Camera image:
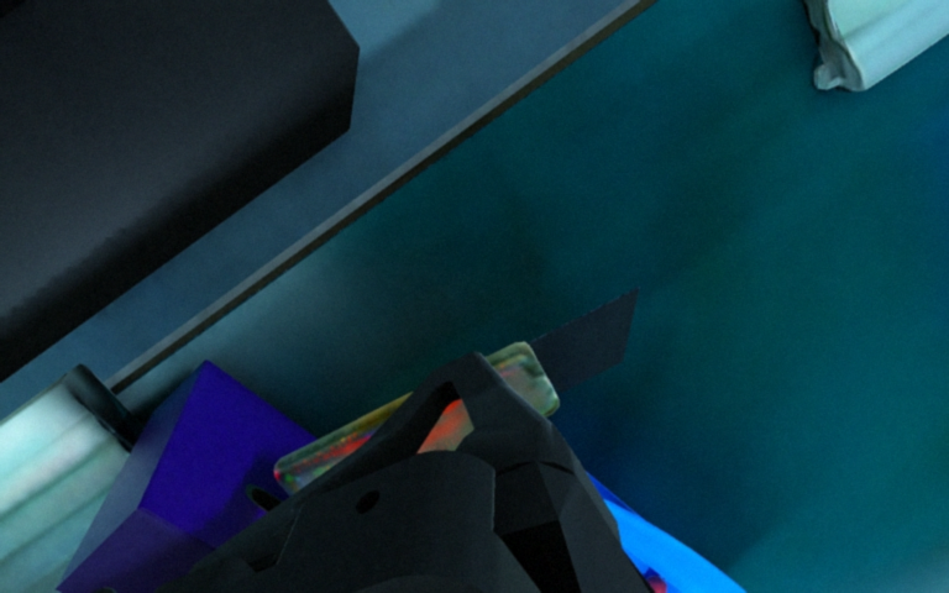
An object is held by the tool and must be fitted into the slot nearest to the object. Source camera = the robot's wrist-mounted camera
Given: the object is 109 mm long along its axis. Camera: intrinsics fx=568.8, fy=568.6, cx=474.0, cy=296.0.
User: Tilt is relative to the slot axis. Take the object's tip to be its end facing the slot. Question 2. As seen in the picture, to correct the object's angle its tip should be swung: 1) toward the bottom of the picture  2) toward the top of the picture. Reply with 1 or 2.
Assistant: 1
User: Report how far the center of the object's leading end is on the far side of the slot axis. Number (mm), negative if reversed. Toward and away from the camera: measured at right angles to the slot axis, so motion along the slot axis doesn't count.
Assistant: +0.8
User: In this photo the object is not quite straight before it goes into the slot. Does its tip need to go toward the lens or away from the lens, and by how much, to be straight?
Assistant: Toward the lens, 3°
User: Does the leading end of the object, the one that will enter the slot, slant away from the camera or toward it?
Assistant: away
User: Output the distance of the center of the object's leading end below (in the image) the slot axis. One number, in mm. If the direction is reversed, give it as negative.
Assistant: -2.6
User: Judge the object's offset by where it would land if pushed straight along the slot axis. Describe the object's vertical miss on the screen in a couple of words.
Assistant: Too far up
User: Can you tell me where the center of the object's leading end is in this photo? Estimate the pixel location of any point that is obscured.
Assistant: (296, 495)
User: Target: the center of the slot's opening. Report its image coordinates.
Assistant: (288, 515)
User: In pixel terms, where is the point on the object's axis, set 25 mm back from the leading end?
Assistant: (373, 456)
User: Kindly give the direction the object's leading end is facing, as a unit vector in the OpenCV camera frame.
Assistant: [-0.89, 0.46, 0.10]
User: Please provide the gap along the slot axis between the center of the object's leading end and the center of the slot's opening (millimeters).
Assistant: 5.1 mm
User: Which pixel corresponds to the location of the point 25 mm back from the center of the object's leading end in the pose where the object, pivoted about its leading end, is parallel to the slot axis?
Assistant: (359, 433)
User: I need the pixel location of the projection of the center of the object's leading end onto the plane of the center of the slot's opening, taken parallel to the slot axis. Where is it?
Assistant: (283, 507)
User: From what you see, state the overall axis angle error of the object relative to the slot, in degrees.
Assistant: 17°
